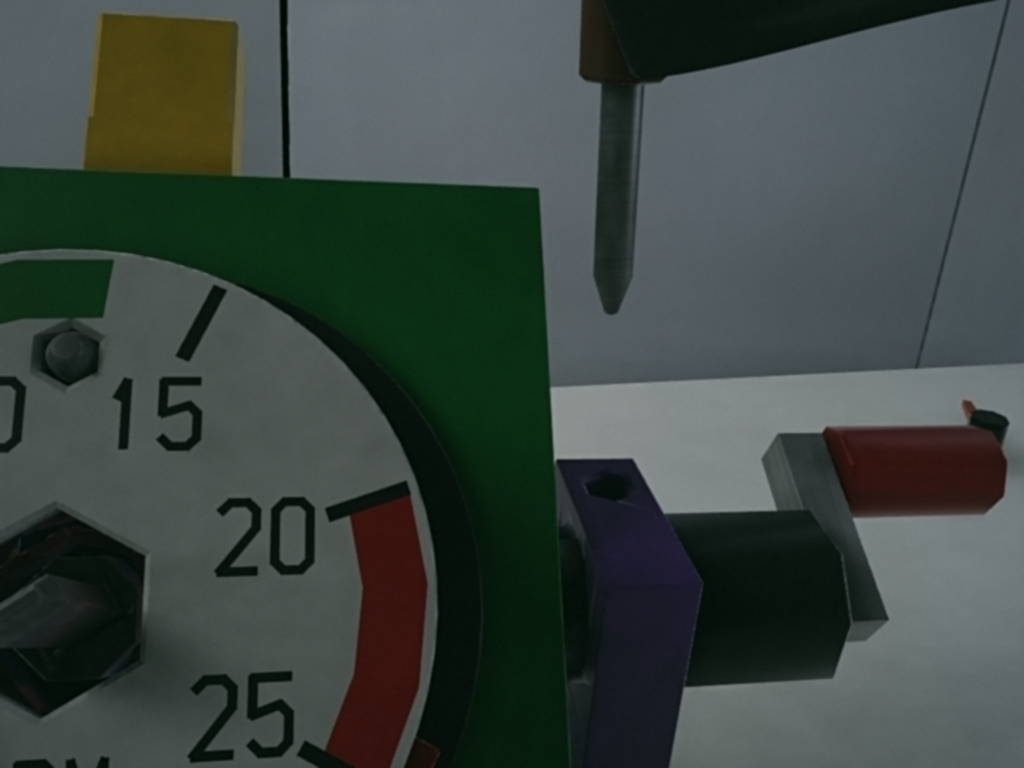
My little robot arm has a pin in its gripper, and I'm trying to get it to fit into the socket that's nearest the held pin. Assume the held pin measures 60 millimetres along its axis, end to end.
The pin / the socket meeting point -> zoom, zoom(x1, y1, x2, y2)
zoom(380, 130, 830, 580)
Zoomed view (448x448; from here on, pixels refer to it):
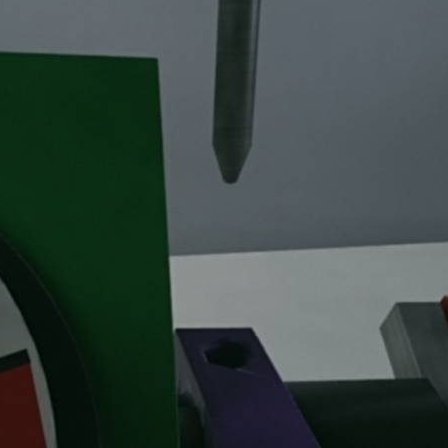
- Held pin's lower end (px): [230, 182]
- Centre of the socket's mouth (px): [227, 353]
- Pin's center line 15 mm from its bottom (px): [235, 86]
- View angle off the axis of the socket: 61°
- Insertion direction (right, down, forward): [-0.07, 0.92, 0.40]
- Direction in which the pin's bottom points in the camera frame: [-0.01, 0.92, 0.39]
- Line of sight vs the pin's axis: 72°
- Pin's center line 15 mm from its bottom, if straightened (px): [241, 86]
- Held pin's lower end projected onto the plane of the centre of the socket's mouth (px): [210, 350]

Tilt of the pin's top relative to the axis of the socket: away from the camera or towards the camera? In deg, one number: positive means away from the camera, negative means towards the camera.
0

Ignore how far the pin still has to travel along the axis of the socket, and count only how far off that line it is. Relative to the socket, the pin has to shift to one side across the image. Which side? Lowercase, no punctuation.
right

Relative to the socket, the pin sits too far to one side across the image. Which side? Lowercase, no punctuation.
left

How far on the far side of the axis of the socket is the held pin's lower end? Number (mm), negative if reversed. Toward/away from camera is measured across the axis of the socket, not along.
0.3

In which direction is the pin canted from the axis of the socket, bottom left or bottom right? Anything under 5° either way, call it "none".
none

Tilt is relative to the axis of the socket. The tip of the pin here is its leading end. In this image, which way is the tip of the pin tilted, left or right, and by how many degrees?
Right, 4 degrees
